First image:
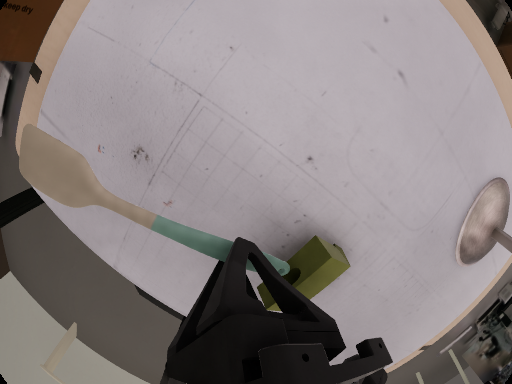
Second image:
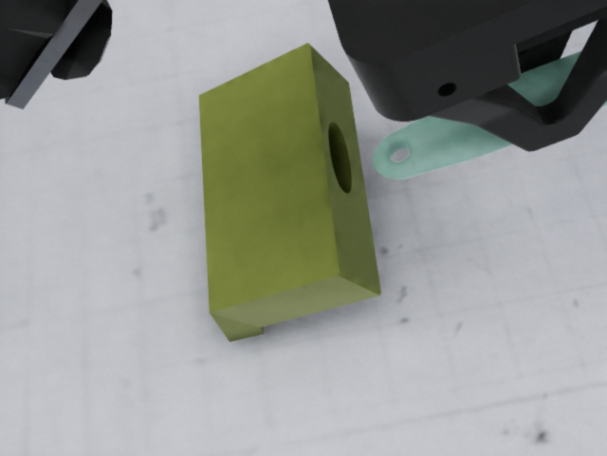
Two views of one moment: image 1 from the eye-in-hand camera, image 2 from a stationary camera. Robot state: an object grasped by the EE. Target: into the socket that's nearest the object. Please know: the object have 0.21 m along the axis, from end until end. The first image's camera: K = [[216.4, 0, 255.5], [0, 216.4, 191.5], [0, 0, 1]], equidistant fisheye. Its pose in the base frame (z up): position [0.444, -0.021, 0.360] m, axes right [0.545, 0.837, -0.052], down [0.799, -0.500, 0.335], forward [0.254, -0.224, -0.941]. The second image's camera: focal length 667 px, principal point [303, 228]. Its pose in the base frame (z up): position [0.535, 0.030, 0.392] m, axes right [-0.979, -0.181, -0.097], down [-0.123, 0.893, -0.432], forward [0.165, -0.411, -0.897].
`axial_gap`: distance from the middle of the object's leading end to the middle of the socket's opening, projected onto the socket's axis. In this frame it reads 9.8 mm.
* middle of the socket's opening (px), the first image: [289, 278]
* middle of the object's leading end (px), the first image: [288, 271]
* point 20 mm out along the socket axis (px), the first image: [274, 274]
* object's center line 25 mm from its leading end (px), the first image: [263, 263]
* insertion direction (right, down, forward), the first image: [0.68, 0.43, 0.59]
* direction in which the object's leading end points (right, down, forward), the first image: [0.80, 0.42, 0.42]
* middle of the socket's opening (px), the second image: [340, 157]
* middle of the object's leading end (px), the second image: [373, 165]
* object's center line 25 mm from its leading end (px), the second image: [458, 131]
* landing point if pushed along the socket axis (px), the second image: [343, 176]
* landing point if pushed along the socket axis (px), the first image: [295, 273]

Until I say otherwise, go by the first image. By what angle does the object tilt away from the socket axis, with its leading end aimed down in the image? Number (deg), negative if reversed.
0

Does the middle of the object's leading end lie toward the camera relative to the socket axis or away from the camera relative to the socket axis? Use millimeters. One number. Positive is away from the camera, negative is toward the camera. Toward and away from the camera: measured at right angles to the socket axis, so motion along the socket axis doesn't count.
-3.7

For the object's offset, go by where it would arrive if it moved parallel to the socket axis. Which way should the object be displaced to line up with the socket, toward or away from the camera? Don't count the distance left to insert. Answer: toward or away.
away

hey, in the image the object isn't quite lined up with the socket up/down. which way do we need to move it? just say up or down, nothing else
down

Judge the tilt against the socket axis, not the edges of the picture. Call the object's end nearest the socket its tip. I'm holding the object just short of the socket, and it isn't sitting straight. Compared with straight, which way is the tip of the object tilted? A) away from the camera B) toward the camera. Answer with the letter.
B

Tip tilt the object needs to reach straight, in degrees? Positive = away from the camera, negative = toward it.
+12°
